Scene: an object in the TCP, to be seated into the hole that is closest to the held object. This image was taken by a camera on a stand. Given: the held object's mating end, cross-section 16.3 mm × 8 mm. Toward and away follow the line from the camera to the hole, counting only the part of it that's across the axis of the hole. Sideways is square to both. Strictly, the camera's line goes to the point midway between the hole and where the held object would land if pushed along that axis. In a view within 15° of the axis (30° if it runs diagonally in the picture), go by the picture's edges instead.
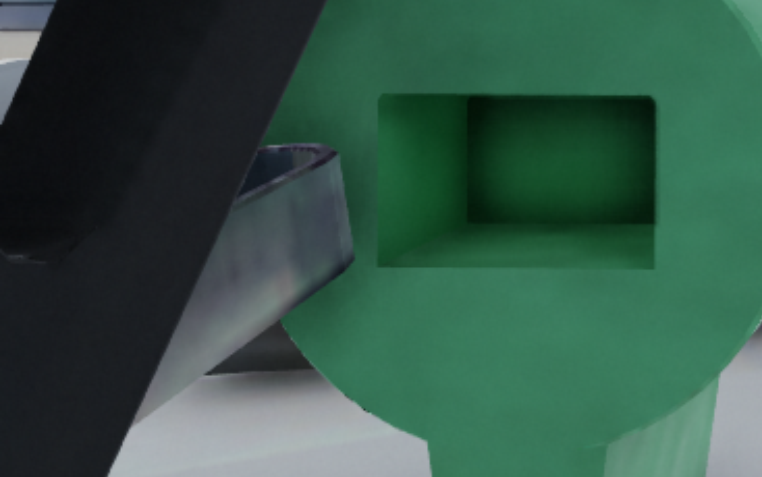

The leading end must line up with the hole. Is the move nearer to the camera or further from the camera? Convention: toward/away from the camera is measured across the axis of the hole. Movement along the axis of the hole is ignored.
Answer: nearer
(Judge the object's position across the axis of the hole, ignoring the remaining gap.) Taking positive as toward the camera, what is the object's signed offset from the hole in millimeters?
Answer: -12.6 mm
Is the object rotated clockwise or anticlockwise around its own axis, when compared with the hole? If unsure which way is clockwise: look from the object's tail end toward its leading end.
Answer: anticlockwise
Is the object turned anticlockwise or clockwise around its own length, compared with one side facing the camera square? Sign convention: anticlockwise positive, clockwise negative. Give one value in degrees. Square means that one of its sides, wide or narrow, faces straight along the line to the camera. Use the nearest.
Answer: -19
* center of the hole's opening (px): (516, 181)
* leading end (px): (287, 196)
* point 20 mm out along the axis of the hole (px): (383, 242)
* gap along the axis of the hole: 7.6 mm
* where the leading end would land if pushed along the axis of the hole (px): (345, 177)
